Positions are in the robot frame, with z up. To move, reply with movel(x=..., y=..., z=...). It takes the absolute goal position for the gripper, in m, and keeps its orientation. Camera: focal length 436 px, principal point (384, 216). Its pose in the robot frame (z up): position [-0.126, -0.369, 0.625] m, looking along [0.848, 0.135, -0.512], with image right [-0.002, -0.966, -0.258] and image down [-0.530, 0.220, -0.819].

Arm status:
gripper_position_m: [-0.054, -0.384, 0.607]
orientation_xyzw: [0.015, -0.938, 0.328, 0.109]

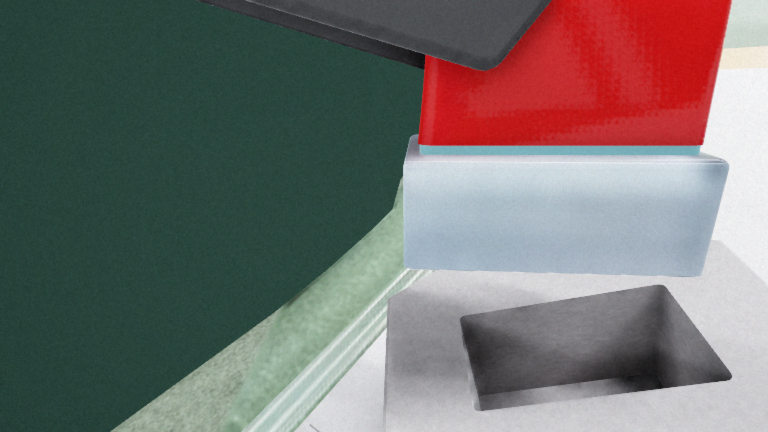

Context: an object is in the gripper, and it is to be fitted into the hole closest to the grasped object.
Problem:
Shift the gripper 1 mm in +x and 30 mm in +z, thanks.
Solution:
movel(x=-0.053, y=-0.384, z=0.637)
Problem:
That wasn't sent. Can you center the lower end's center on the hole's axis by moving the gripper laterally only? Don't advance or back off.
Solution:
movel(x=-0.053, y=-0.391, z=0.607)
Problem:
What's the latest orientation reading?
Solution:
[0.015, -0.938, 0.328, 0.109]
